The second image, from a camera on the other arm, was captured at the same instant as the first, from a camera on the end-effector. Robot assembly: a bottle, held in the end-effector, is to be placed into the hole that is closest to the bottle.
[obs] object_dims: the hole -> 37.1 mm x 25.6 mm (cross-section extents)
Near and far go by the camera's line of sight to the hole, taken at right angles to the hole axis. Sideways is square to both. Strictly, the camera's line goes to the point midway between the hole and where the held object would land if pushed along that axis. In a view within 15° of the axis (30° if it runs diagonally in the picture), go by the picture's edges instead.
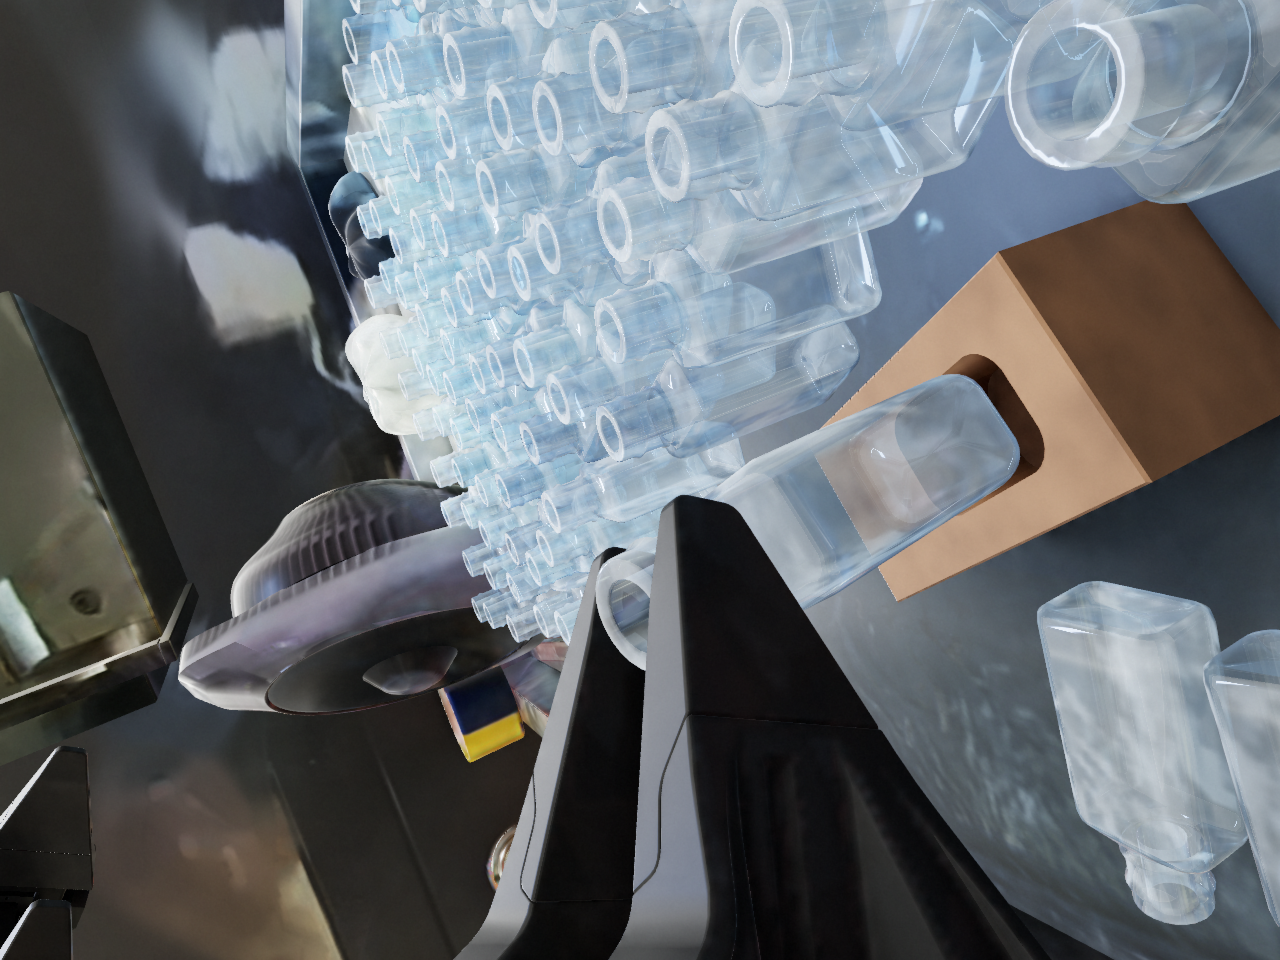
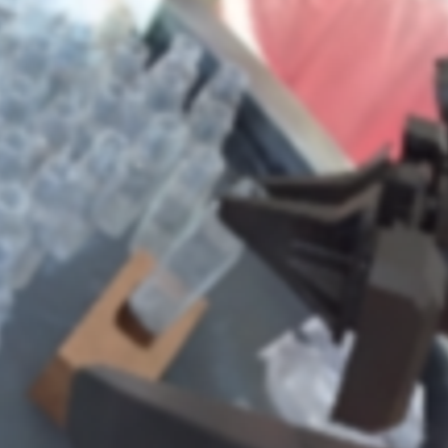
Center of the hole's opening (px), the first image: (962, 439)
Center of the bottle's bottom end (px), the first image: (934, 451)
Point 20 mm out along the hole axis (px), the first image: (886, 473)
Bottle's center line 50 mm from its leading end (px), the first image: (774, 540)
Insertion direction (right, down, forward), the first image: [0.87, -0.34, 0.36]
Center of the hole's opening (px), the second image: (146, 313)
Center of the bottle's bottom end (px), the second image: (151, 307)
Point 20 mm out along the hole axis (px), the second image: (163, 293)
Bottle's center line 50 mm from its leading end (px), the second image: (214, 240)
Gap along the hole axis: 7.1 mm
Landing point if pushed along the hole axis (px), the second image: (146, 314)
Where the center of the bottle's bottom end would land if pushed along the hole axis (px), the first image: (960, 440)
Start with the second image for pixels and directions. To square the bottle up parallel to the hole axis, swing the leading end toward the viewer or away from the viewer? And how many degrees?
Away, 16 degrees
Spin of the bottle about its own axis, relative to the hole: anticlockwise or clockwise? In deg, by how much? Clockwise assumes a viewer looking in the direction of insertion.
Clockwise, 2 degrees
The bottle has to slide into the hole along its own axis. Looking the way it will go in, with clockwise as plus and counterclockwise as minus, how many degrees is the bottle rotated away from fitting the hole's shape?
+2°
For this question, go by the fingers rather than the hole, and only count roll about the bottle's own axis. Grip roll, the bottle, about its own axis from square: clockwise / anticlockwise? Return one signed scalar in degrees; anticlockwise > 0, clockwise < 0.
1
